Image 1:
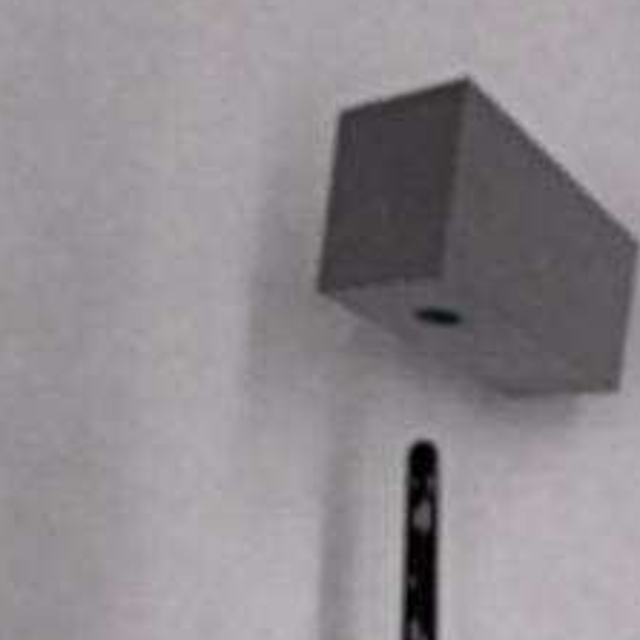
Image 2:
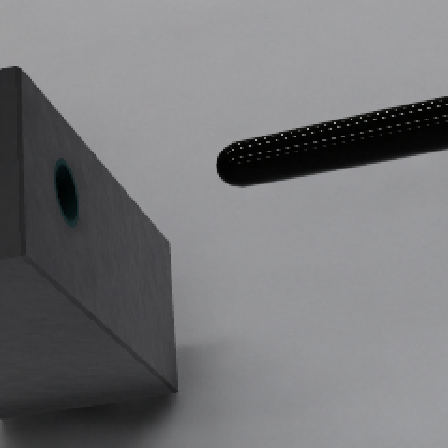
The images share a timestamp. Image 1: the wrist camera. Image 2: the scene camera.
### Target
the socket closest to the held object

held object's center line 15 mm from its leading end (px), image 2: (339, 144)
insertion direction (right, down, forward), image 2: [-0.98, 0.15, 0.13]
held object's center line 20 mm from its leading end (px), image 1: (421, 567)
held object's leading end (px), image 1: (423, 439)
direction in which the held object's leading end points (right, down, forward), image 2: [-0.98, 0.20, 0.02]
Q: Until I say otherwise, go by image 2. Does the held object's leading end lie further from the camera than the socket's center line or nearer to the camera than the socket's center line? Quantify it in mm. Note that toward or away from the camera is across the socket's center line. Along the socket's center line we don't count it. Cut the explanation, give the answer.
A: 0.4 mm further
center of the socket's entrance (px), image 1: (438, 317)
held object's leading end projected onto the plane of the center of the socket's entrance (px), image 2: (68, 194)
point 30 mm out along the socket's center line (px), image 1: (412, 510)
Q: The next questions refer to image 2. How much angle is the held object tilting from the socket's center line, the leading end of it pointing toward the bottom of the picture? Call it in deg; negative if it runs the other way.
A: 2
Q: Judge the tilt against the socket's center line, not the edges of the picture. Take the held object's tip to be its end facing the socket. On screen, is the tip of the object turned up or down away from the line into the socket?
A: down
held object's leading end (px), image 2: (217, 169)
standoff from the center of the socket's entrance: 18.8 mm
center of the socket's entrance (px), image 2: (66, 192)
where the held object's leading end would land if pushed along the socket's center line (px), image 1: (439, 318)
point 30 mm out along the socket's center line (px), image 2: (307, 153)
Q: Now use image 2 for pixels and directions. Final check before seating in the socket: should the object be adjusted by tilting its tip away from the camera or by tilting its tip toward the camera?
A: It should be adjusted by tilting its tip 7° away from the camera.
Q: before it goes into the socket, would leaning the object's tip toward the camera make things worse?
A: yes
